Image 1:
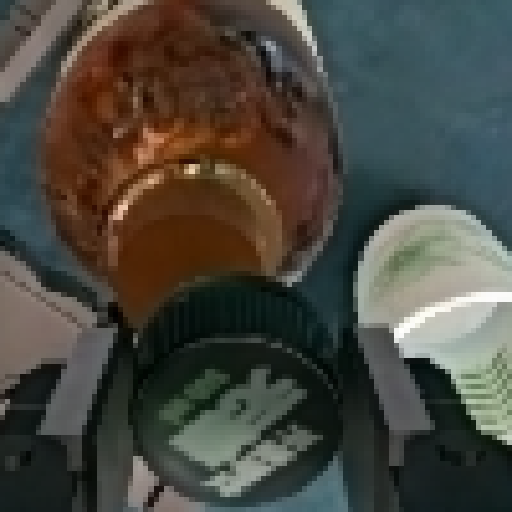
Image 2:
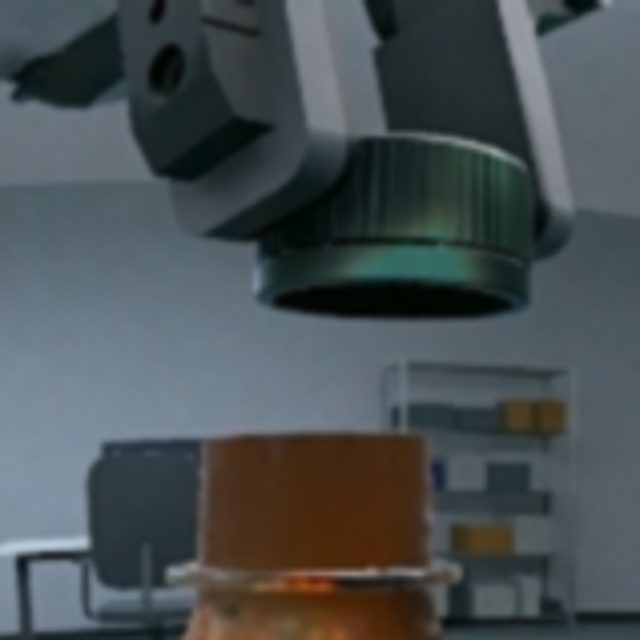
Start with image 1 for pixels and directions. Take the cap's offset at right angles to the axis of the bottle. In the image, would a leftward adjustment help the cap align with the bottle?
Yes
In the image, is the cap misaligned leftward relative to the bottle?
No
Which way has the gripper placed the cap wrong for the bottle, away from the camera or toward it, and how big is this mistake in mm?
Away from the camera, 4.5 mm.
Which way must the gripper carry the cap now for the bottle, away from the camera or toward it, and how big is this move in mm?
Toward the camera, 4.5 mm.
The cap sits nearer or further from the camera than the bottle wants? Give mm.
Further, 4.5 mm.
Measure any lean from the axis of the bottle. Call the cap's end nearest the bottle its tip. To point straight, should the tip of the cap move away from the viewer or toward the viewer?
away
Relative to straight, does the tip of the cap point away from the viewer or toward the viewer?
toward
